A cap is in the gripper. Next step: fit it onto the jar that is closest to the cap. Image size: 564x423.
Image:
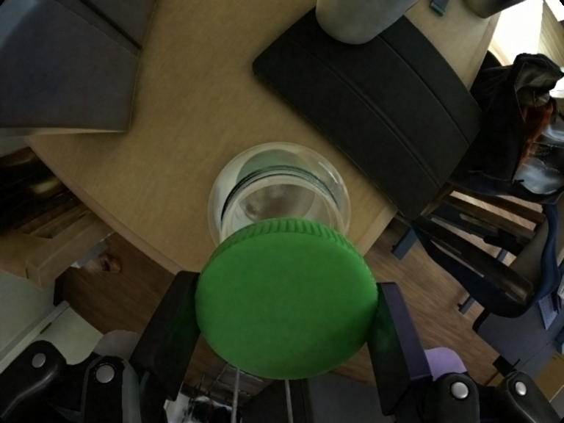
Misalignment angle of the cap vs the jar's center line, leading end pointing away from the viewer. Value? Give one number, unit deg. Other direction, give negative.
2
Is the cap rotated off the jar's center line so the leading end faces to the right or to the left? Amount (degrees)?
right, 4 degrees
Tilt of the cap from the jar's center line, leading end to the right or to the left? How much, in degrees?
right, 4 degrees
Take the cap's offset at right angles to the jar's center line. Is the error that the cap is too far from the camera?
Yes
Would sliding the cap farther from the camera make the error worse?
Yes
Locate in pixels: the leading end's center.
(286, 301)
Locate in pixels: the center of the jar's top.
(283, 244)
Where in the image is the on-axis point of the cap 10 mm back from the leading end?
(285, 319)
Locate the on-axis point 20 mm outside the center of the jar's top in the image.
(287, 268)
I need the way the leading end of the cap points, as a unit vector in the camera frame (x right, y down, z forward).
[0.02, -0.20, 0.98]
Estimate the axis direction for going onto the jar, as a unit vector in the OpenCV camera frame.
[-0.05, -0.23, 0.97]
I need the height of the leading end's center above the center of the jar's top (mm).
14.6 mm
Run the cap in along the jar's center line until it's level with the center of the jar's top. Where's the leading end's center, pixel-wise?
(284, 281)
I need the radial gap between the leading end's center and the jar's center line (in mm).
15.9 mm
